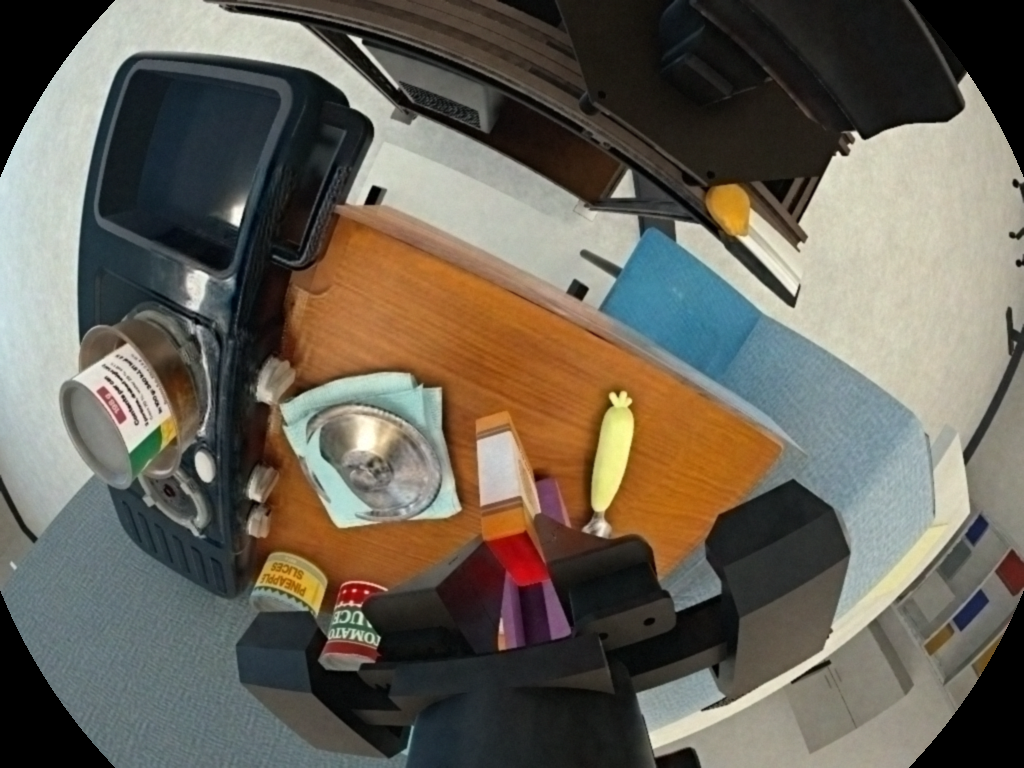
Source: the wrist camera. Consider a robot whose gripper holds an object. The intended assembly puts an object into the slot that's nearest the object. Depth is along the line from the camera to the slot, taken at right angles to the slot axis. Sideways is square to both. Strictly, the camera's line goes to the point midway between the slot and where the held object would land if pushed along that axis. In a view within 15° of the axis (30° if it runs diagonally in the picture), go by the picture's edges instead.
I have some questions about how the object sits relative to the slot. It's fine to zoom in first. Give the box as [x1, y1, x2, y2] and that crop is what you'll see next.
[340, 370, 720, 750]
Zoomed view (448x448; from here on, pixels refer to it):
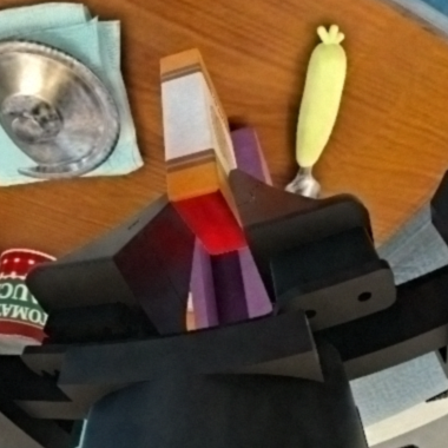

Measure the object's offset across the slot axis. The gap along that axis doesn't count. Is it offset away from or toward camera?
Away

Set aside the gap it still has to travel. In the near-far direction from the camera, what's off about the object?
It's too far from the camera.

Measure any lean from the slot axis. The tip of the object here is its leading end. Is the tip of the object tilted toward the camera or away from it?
toward

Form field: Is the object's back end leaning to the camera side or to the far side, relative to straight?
The back end leans 3° to the far side.
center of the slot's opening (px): (220, 262)
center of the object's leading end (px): (220, 180)
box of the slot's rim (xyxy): [193, 193, 251, 337]
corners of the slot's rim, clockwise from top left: (193, 201), (228, 193), (251, 330), (209, 337)
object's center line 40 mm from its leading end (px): (191, 126)
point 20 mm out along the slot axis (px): (209, 248)
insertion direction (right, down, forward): [0.27, 0.74, 0.61]
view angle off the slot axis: 23 degrees
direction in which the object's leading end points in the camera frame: [0.30, 0.77, 0.57]
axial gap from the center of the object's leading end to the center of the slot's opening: 32.2 mm
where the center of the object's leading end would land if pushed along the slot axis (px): (235, 209)
